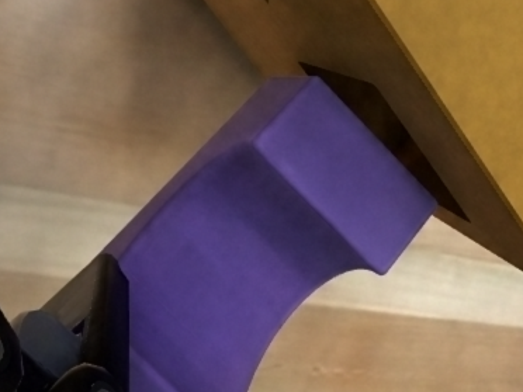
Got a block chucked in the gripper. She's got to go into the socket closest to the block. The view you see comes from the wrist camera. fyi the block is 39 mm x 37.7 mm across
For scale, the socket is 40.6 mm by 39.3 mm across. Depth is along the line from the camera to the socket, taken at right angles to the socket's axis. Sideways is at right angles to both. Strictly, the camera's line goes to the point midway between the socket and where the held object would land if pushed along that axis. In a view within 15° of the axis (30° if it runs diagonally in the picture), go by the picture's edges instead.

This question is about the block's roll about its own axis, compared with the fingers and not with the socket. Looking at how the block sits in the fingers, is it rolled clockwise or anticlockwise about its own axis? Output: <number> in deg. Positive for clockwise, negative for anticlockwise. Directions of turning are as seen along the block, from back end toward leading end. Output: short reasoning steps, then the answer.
Across its leading end, its midline runs from [291, 73] to [399, 186]
Square in the fingers, that would run from [295, 74] to [393, 183]
So it's rolled about 9° anticlockwise
=> -9

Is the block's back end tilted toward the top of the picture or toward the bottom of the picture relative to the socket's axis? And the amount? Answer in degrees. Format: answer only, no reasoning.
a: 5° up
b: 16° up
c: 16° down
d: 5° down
d

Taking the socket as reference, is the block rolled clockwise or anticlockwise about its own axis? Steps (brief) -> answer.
Across its leading end, its midline runs from [291, 73] to [399, 186]
Matched to the socket, that would run from [296, 74] to [392, 183]
So it's rolled about 10° anticlockwise
=> anticlockwise

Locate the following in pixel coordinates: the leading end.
[346, 131]

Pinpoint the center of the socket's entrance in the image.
[375, 133]

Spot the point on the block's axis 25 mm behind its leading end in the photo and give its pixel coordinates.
[272, 215]

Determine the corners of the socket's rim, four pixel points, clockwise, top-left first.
[296, 60], [374, 84], [473, 224], [375, 168]

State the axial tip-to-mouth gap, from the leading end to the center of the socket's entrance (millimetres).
5.0

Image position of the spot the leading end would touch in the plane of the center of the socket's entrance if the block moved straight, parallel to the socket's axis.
[361, 116]

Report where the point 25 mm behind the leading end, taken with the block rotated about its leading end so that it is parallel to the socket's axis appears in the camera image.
[265, 207]
